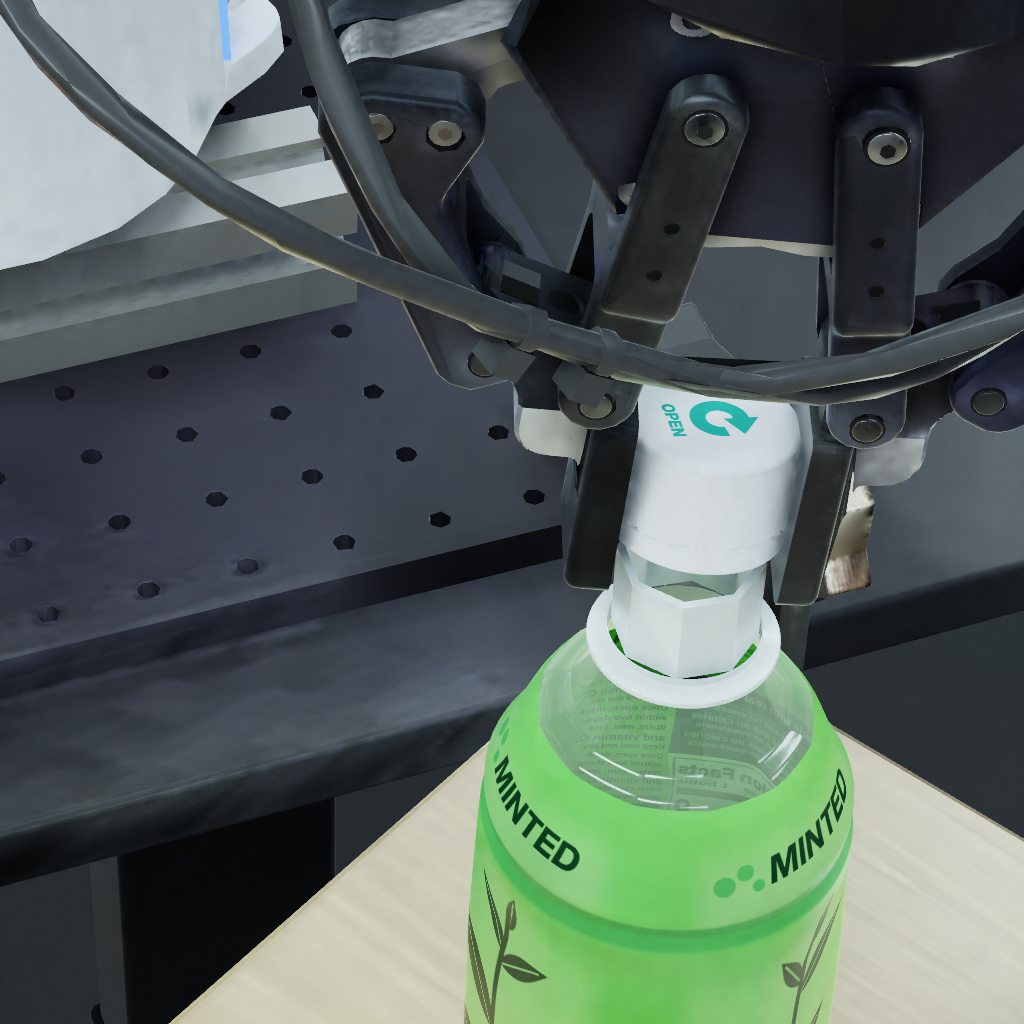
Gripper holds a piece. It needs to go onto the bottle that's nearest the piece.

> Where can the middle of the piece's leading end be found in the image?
(695, 521)
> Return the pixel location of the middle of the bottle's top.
(692, 555)
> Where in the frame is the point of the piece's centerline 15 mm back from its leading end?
(708, 446)
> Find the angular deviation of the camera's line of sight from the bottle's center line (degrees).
46
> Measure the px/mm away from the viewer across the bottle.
4.3
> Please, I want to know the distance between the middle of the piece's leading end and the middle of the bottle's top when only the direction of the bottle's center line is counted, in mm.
7.5
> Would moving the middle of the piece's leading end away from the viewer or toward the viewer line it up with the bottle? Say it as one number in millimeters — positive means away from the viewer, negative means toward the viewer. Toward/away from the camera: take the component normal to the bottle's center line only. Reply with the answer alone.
-0.2
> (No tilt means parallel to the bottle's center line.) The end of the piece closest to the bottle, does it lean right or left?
It leans left.
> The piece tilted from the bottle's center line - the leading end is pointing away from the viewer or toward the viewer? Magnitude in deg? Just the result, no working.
8 degrees toward
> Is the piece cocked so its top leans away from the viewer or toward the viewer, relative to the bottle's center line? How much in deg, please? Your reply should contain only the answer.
8 degrees away
